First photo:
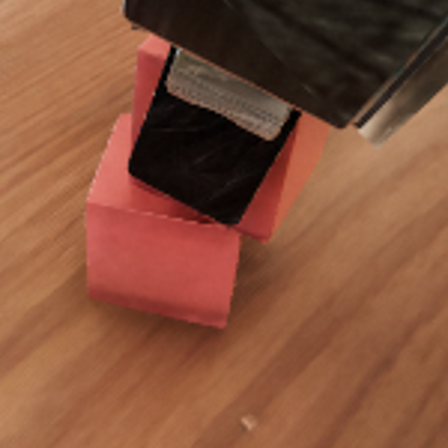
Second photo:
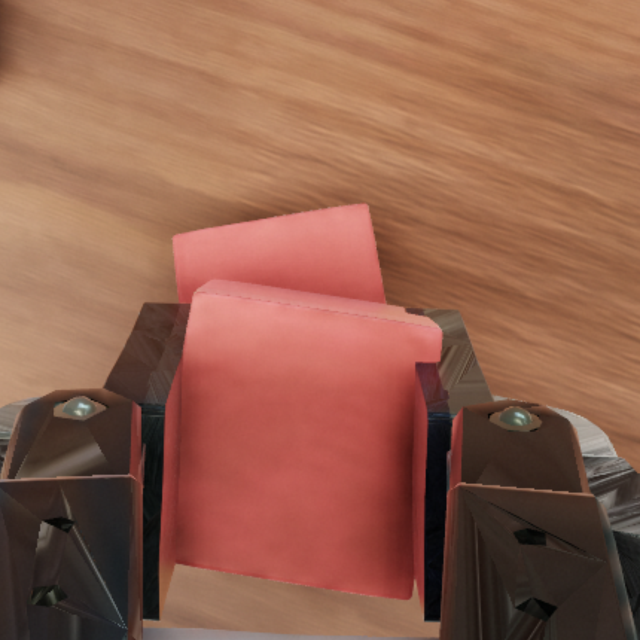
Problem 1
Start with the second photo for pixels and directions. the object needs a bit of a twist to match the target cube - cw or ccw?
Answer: ccw
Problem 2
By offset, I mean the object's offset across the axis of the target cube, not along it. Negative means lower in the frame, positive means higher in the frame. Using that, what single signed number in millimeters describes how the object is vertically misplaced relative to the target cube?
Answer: -9.6 mm
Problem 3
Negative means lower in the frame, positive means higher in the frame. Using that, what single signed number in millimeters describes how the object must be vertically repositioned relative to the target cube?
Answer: +9.6 mm
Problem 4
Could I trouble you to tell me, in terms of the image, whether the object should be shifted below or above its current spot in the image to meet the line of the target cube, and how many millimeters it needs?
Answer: Above, 9.6 mm
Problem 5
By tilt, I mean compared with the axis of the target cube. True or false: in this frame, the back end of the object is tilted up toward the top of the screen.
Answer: False
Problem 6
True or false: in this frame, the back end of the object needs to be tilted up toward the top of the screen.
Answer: True
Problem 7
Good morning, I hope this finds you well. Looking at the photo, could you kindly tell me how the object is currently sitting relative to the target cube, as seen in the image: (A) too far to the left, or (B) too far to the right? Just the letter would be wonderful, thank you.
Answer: B
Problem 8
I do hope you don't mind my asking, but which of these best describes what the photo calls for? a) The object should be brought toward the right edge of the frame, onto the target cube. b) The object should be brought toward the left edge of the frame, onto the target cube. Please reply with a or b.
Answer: b
